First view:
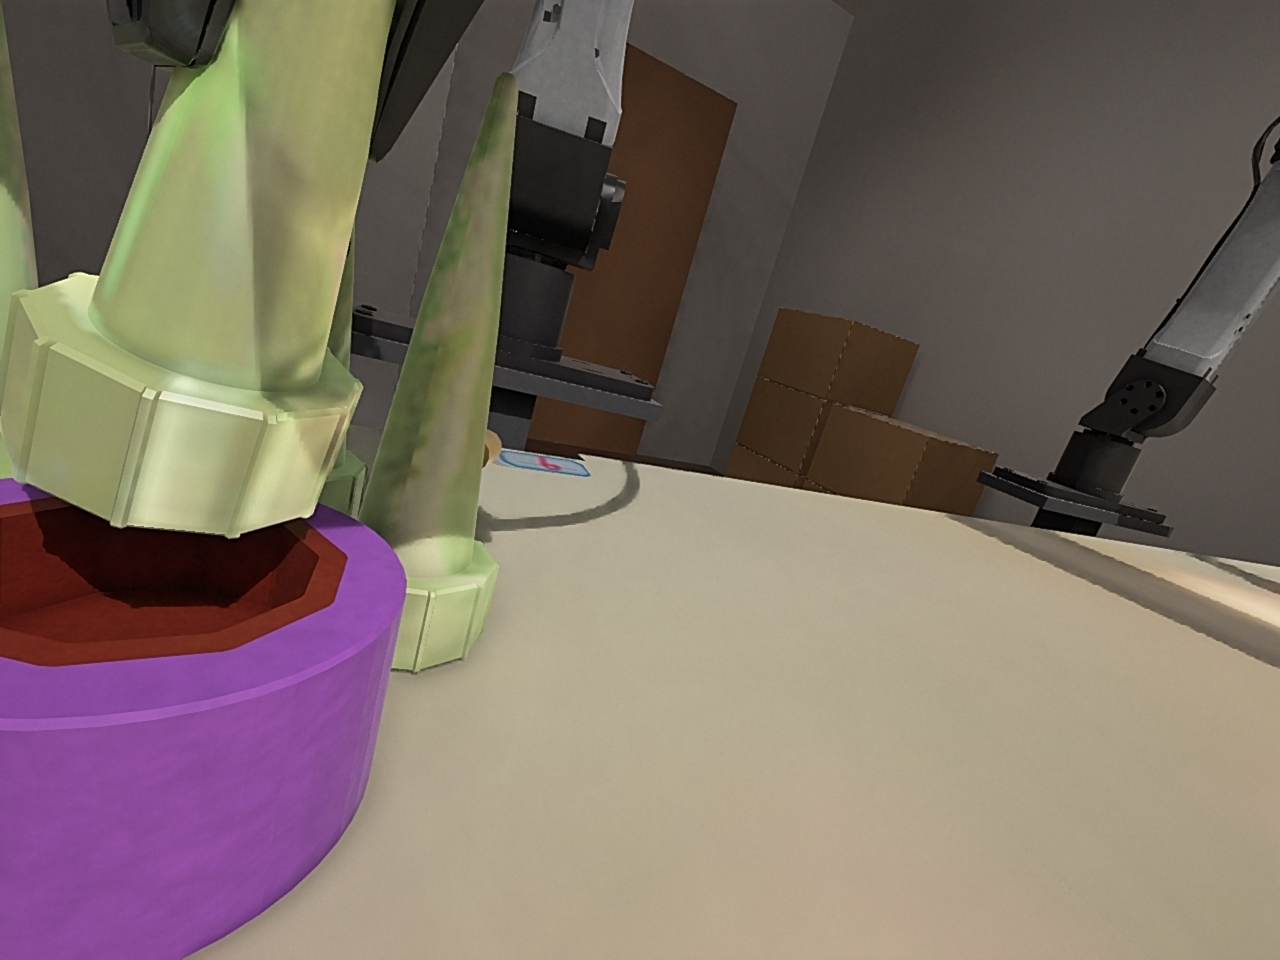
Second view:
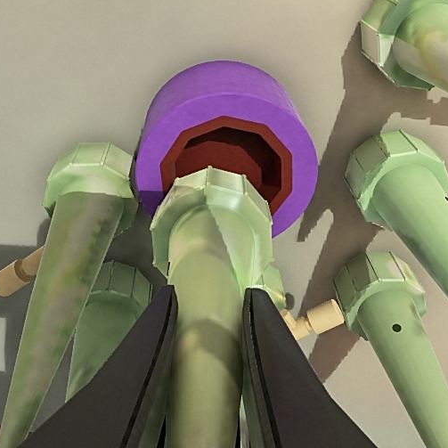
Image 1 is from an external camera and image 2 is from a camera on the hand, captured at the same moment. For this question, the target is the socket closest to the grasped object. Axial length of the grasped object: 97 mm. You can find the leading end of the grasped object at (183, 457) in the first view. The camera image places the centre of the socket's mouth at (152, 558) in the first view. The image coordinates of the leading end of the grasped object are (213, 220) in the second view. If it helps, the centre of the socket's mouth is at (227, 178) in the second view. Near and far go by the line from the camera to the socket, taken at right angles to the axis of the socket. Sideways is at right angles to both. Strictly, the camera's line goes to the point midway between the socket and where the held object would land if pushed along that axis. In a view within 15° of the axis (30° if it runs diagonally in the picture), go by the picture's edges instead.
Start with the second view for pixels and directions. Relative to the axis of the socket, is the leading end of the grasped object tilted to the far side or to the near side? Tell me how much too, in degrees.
far side, 14°
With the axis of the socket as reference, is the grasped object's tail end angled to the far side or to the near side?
near side
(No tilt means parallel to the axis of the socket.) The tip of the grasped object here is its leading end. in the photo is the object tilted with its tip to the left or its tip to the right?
right
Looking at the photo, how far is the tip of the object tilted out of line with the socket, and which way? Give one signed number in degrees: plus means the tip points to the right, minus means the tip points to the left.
2°
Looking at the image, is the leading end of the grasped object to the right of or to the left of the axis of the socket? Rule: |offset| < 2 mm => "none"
left
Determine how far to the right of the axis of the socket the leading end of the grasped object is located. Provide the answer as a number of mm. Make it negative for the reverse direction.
-5
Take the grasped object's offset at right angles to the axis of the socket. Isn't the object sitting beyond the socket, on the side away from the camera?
Yes
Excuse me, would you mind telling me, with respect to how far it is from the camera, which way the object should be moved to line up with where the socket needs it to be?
Nearer the camera
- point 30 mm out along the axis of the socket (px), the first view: (175, 284)
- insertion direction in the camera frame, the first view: [-0.27, 0.93, 0.25]
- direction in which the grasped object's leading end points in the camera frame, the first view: [-0.48, 0.82, 0.33]
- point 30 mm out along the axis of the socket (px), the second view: (235, 244)
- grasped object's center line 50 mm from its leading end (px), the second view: (207, 329)
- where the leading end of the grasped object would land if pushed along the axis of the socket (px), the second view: (212, 202)
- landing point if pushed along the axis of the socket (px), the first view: (177, 523)
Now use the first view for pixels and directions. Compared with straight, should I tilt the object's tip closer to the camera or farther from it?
Closer to the camera.
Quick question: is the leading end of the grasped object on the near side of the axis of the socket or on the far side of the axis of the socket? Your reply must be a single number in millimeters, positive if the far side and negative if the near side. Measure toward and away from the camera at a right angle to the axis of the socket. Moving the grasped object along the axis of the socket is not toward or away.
9
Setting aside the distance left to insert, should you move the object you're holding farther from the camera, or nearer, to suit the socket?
Nearer
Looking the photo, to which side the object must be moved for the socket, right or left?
Left
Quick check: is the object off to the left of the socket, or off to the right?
It's off to the right.
